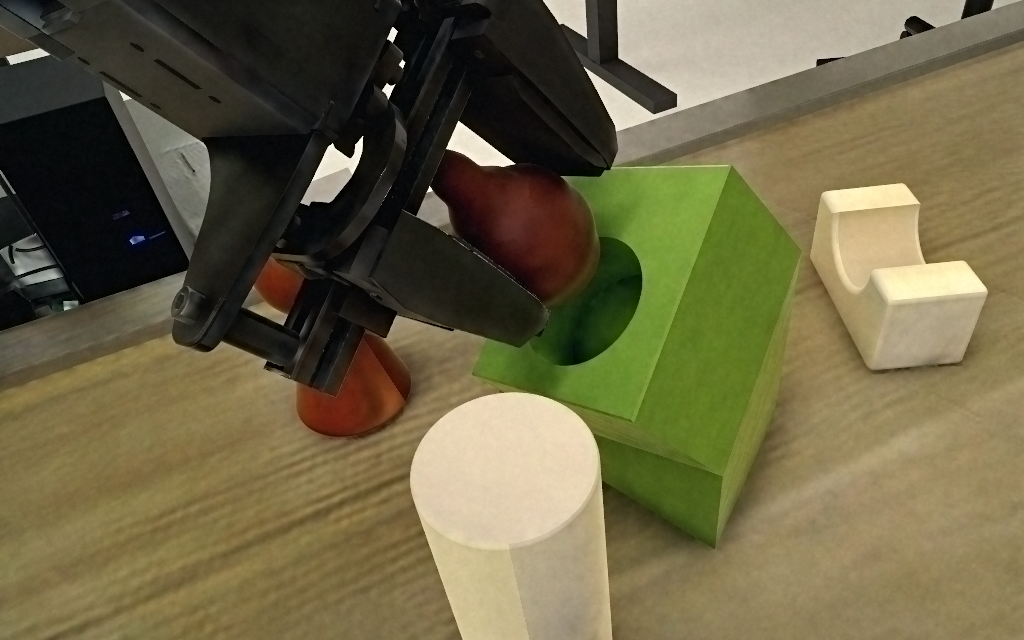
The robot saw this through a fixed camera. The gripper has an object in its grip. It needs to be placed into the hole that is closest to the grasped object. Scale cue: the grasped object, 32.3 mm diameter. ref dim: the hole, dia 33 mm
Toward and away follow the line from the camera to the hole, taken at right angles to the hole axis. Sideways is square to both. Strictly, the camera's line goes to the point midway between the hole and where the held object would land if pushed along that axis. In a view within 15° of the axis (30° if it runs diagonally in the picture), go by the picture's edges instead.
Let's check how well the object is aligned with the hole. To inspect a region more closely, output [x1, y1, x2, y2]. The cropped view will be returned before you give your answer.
[350, 80, 690, 420]
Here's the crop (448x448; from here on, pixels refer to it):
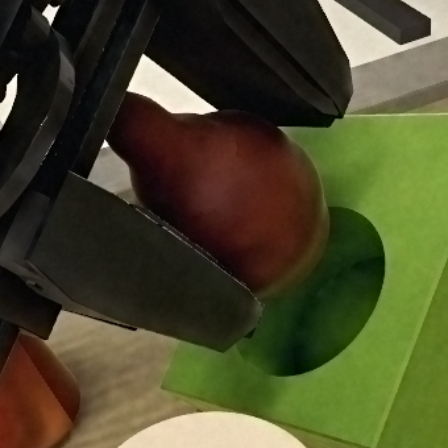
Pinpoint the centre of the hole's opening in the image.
(303, 289)
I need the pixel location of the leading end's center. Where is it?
(269, 240)
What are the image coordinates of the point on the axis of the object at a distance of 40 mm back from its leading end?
(134, 126)
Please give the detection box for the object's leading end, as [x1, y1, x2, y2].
[211, 179, 331, 305]
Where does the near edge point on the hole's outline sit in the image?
(360, 332)
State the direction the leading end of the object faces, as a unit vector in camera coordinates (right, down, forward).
[0.57, 0.39, 0.73]
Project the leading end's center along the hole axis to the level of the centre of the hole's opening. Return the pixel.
(275, 245)
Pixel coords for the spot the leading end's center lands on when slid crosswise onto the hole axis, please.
(297, 284)
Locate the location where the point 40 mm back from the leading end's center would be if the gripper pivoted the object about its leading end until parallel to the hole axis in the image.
(117, 125)
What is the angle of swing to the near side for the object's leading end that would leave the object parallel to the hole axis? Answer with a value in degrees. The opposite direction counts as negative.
5
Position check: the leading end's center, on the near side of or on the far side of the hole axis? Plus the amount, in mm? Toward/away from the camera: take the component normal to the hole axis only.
far side, 13 mm
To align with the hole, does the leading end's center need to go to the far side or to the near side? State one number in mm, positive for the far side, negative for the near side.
-13
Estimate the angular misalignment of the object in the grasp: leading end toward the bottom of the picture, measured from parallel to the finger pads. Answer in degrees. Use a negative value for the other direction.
1
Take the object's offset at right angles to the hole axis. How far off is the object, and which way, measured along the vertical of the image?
3 mm toward the top
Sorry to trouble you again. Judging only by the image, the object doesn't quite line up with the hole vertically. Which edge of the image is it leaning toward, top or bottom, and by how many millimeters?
Top, 3 mm
